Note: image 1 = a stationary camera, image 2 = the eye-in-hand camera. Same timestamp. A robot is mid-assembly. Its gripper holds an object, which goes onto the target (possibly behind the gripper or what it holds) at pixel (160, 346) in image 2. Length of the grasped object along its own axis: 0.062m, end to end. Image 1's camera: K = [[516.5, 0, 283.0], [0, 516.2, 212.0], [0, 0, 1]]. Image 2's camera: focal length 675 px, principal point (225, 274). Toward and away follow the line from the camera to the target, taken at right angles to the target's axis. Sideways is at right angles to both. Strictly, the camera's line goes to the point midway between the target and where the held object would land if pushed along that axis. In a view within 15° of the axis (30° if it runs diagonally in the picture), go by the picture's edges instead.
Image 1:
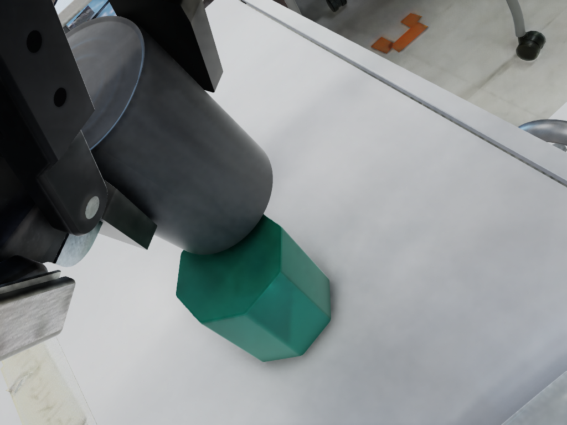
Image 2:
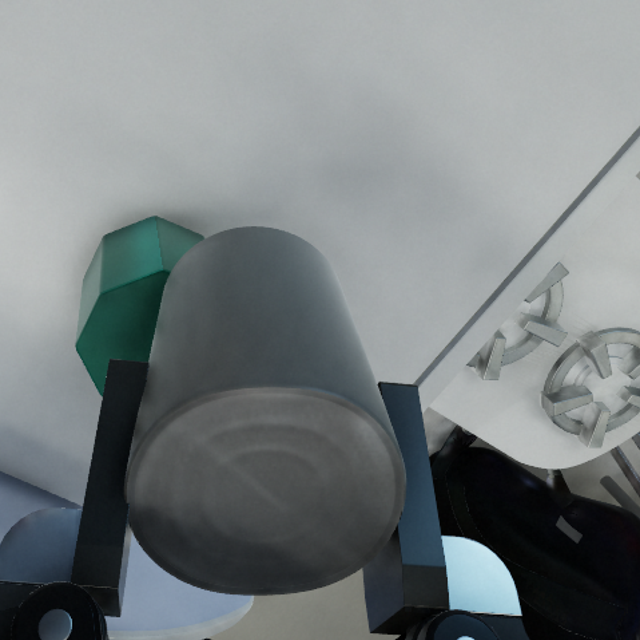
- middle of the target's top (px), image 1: (226, 261)
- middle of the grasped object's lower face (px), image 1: (217, 194)
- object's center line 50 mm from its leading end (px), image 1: (109, 116)
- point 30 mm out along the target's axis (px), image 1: (168, 212)
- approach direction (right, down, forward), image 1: [0.44, 0.51, 0.74]
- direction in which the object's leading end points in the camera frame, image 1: [0.45, 0.37, 0.81]
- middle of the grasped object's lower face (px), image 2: (252, 309)
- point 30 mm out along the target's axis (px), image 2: (168, 419)
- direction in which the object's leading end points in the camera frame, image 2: [0.00, -0.43, 0.90]
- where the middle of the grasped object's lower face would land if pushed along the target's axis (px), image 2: (249, 301)
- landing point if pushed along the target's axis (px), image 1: (224, 200)

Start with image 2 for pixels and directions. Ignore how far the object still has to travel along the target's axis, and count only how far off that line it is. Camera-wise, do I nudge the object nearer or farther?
farther

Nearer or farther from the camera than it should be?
nearer

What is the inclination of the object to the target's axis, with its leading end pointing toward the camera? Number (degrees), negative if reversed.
0

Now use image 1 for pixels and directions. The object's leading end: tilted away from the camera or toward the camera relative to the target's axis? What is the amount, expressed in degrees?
away, 6°
